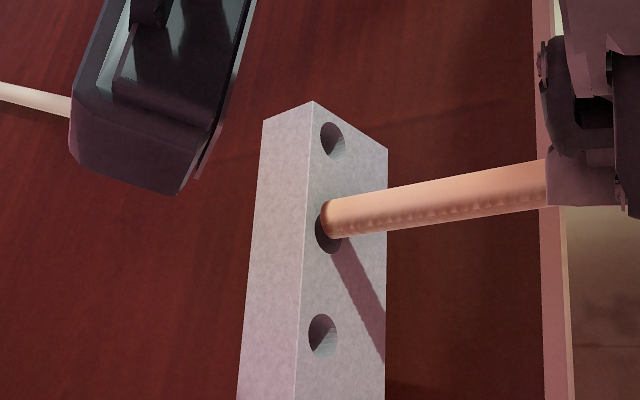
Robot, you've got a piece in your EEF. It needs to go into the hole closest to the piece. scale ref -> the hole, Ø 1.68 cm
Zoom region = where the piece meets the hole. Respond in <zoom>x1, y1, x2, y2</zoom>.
<zoom>260, 120, 450, 310</zoom>
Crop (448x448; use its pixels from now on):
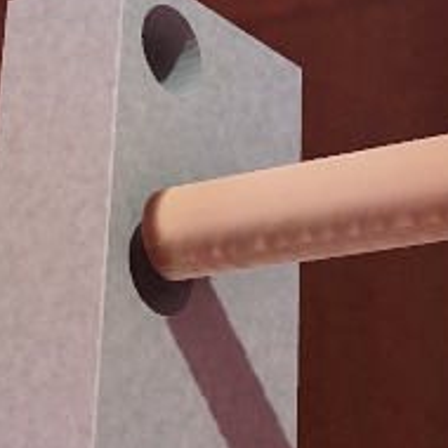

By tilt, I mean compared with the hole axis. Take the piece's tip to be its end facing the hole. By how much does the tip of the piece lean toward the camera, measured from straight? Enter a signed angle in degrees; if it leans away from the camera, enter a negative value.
3°
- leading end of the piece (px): (169, 234)
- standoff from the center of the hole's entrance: 0.26 cm

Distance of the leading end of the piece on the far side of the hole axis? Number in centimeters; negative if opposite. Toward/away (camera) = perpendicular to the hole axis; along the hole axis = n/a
+0.07
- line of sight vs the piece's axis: 55°

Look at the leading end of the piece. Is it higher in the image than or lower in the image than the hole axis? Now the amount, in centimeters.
higher, 0.48 cm

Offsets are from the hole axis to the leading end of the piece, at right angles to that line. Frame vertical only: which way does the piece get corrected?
Toward the bottom
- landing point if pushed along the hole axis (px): (157, 237)
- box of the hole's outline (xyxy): [128, 217, 192, 315]
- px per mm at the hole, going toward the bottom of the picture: 6.0
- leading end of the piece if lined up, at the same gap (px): (173, 263)

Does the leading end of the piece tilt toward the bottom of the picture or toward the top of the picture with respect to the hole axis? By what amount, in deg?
up, 3°
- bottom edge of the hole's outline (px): (173, 315)
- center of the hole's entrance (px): (161, 266)
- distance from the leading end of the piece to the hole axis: 0.49 cm
